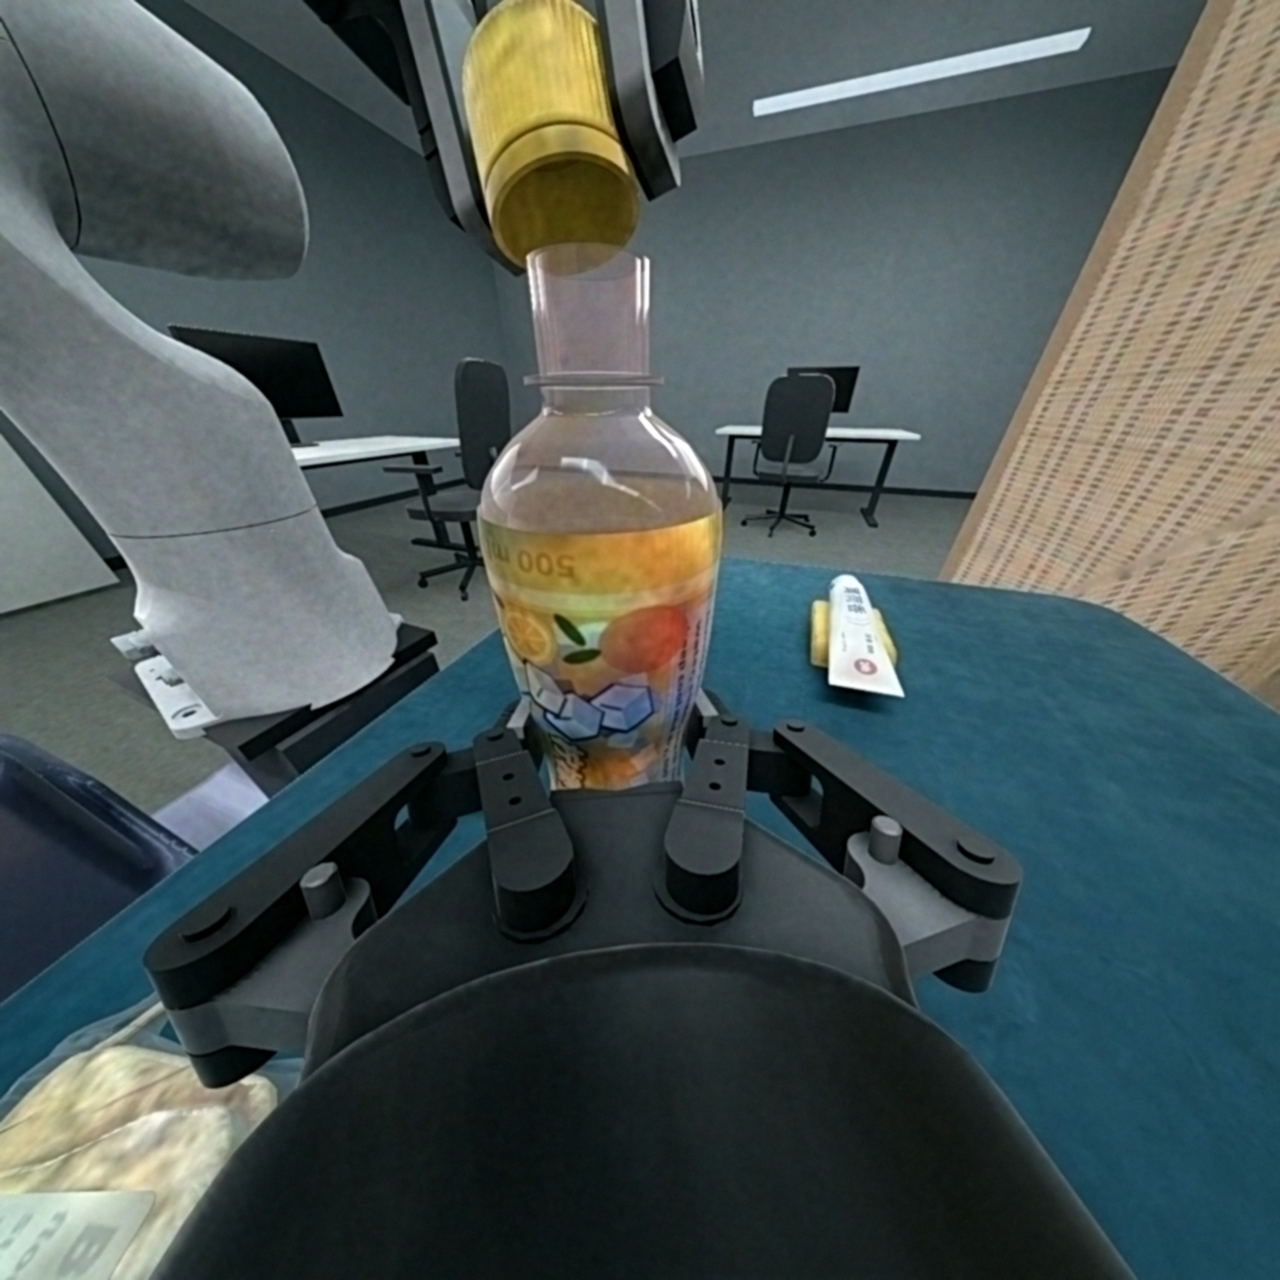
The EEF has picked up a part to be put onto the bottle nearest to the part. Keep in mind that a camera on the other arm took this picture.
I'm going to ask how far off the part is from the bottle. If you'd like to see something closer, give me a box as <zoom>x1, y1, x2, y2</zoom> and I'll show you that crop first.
<zoom>430, 0, 810, 380</zoom>
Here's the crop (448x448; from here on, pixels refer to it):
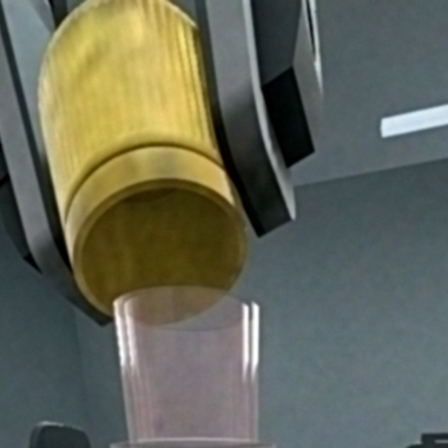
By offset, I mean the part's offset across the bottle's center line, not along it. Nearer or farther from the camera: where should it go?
nearer
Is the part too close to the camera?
No.
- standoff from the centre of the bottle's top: 7 mm
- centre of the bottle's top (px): (186, 310)
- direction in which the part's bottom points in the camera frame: [0.19, 0.94, 0.28]
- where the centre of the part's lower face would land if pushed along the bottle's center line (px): (165, 317)
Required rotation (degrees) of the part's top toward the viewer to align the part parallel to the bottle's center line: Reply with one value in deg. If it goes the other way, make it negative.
17.4
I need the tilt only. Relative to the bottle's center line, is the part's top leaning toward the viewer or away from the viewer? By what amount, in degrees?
away, 17.4 degrees
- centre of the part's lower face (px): (162, 265)
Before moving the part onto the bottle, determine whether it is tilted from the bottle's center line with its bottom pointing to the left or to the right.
right
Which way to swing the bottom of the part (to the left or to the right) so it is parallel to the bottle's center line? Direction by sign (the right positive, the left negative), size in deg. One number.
-8.9
